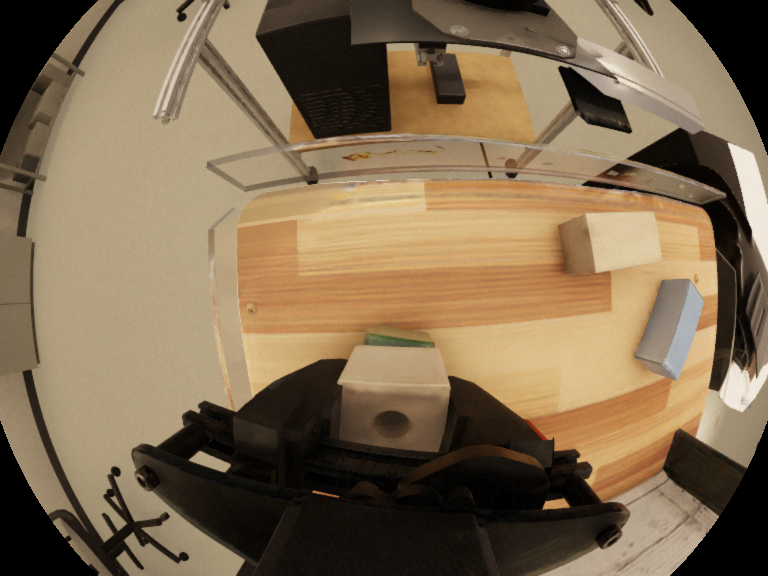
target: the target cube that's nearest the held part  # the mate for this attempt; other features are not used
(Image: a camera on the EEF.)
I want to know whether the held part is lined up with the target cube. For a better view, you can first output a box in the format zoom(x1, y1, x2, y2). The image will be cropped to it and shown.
zoom(320, 320, 480, 480)
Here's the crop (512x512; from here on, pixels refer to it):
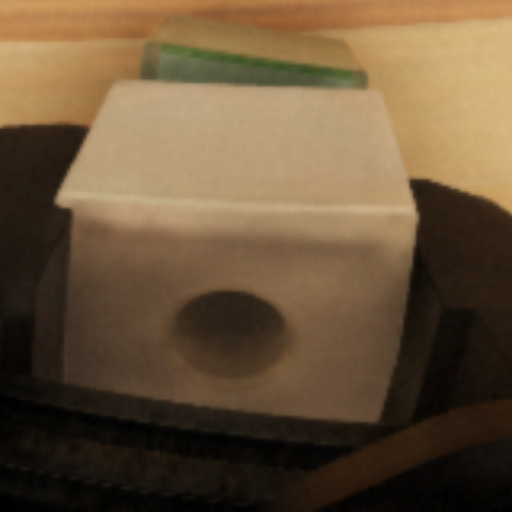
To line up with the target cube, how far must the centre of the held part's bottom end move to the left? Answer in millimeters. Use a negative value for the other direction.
0
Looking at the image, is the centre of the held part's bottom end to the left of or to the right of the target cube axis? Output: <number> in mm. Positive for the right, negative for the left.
0
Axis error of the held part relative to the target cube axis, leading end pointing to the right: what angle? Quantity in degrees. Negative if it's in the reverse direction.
+1
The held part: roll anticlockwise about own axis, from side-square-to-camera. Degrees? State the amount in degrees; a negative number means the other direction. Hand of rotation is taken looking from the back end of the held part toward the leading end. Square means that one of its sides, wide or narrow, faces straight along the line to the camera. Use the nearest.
+2
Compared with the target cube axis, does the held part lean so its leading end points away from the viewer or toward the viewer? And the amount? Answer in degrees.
Toward, 9°
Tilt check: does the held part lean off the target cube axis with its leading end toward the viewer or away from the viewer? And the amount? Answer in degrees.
Toward, 9°
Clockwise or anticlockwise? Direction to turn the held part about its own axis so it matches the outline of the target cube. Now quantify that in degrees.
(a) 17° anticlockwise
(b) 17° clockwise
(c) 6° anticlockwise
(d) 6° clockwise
d
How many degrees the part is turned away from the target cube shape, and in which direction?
6° counterclockwise
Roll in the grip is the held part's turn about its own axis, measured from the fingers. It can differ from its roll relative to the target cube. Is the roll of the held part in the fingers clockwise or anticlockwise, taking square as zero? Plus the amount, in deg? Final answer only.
Anticlockwise, 6°
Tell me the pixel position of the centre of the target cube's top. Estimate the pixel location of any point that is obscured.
x=240, y=167
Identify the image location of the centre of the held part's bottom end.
x=242, y=197
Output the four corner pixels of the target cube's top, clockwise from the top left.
x=144, y=40, x=370, y=73, x=330, y=283, x=115, y=252
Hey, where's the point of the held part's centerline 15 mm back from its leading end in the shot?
x=236, y=266
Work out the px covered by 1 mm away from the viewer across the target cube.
7.3
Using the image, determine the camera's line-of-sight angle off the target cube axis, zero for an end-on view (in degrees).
17°
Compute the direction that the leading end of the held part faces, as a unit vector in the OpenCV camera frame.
[0.08, -0.16, 0.98]
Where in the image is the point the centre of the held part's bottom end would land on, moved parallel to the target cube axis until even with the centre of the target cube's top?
x=243, y=168
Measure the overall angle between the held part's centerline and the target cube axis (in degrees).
9°
